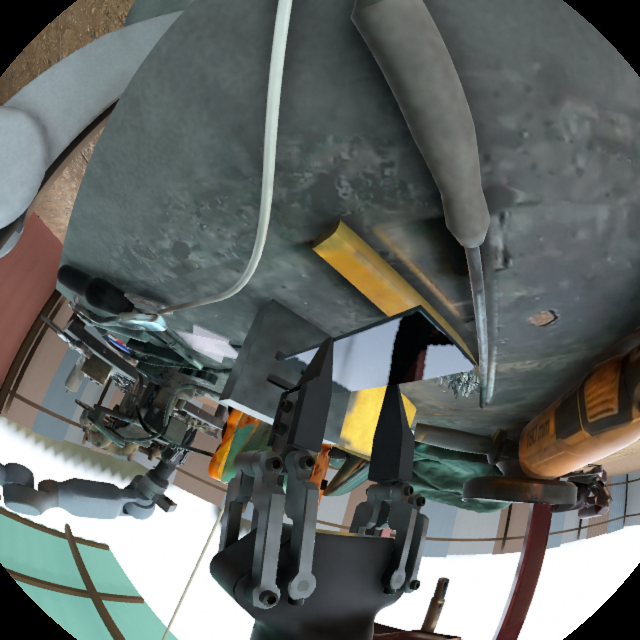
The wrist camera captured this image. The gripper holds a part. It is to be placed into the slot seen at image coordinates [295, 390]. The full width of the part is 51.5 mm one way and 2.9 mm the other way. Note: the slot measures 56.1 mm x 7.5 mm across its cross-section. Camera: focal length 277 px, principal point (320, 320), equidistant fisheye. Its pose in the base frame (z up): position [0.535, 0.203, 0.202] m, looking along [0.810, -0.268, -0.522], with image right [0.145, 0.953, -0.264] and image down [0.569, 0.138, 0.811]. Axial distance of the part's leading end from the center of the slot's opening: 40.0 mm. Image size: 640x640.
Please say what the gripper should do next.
Shift the part 8.2 mm toward the bottom of the picture and 12.3 mm away from the viewer. Then push it straight in.

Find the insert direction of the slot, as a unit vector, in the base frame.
[0.69, -0.72, 0.00]

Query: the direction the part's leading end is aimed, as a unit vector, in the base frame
[0.68, -0.73, -0.01]

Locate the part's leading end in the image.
(308, 376)

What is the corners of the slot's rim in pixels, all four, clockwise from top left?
(269, 371), (322, 398), (320, 406), (266, 380)

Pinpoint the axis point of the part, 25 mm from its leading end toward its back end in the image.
(330, 372)

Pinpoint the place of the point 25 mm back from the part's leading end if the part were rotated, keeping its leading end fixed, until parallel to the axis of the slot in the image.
(330, 371)

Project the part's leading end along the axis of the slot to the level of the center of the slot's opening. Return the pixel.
(281, 383)

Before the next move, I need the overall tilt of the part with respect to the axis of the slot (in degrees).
1
